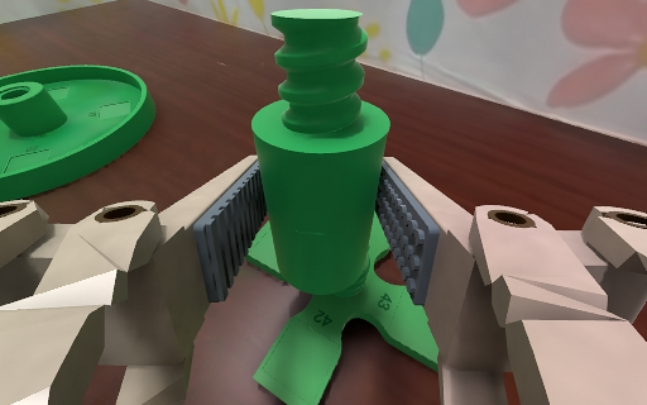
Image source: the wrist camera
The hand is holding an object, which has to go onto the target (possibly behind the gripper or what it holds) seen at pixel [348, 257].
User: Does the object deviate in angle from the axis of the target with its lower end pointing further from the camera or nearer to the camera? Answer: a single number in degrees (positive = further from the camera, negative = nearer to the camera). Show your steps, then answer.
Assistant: Lower end at (321, 254)
50 mm back along its center line: (321, 165)
If it were straight, that would be at (323, 178)
The difference has a component of 14.8 px further from the camera
At about 2.03 px/mm, that's 14.8 / 2.03 = 7.3 mm
Its back end leans asin(7.3 / 50) = 8° that way, so its lower end points nearer to the camera
So: -8
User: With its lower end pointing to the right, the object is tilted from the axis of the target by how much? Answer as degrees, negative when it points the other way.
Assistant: 2
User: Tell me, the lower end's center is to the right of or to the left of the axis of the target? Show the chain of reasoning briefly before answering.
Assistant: Lower end at (321, 254), target at (348, 257)
Gap along the axis ≈ 11.5 mm
Pushed straight on, it lands at (321, 265)
Its miss has a component of 26.0 px to the left
Scale that way ≈ 1.94 px/mm
Offset = 26.0 / 1.94 = 13.4 mm
So: Left
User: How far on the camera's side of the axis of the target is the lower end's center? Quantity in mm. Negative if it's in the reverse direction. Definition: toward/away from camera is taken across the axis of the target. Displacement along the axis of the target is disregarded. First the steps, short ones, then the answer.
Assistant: Lower end at (321, 254), target at (348, 257)
Gap along the axis ≈ 11.5 mm
Pushed straight on, it lands at (321, 265)
Its miss has a component of 11.2 px nearer to the camera
Scale that way ≈ 1.75 px/mm
Offset = 11.2 / 1.75 = 6.4 mm
So: 6.4
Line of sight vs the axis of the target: 29°
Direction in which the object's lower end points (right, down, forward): [0.00, 0.75, 0.66]
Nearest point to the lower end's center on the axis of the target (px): (350, 246)
